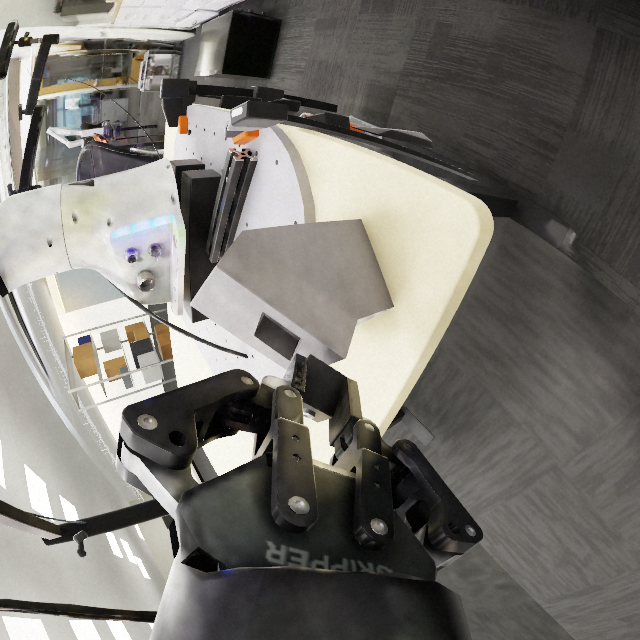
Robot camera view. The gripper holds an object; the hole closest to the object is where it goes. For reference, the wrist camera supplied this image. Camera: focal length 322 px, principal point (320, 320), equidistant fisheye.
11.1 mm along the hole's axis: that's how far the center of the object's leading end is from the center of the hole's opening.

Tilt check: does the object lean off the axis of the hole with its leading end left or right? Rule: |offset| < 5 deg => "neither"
neither
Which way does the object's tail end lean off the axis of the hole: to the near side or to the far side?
far side
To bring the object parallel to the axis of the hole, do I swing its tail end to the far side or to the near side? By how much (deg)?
6 deg to the near side
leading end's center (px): (321, 371)
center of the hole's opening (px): (277, 338)
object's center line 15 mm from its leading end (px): (313, 394)
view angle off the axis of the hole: 60 deg
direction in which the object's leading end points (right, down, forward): [0.32, -0.80, 0.50]
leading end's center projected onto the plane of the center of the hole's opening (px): (327, 355)
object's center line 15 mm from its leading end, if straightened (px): (313, 394)
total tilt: 6 deg
